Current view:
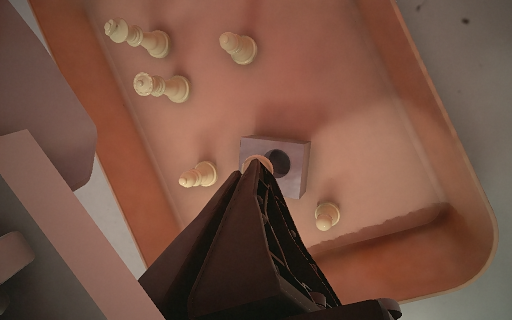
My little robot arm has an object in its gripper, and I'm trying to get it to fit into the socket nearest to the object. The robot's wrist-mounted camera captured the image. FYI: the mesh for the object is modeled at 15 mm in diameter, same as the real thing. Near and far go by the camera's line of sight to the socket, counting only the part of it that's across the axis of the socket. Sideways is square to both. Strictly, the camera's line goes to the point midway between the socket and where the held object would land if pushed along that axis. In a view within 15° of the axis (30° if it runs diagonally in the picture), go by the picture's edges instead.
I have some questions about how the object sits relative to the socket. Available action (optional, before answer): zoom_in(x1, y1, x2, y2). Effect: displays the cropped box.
zoom_in(220, 120, 320, 220)
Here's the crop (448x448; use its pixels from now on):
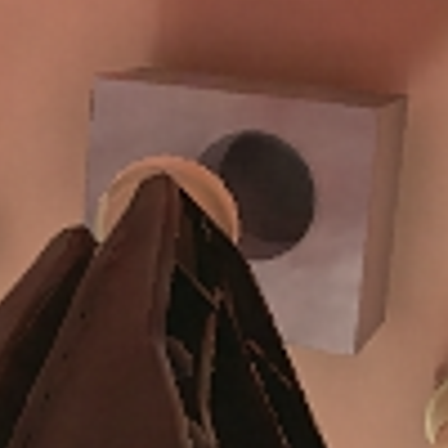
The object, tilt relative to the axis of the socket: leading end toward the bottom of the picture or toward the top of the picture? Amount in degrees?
Unclear from this view: somewhere between 25° up and 6° down. I'd look again from closer, or from another side.
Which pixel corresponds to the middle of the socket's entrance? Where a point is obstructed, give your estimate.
[251, 196]
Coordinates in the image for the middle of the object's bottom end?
[170, 221]
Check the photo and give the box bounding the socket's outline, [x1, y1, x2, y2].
[187, 130, 316, 261]
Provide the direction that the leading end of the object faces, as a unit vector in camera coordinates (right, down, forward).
[0.23, -0.33, 0.91]
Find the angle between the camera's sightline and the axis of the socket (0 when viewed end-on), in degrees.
17°
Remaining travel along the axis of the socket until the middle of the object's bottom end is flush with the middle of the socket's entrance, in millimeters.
31 mm
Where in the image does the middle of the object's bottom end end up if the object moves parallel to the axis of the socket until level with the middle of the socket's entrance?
[246, 184]
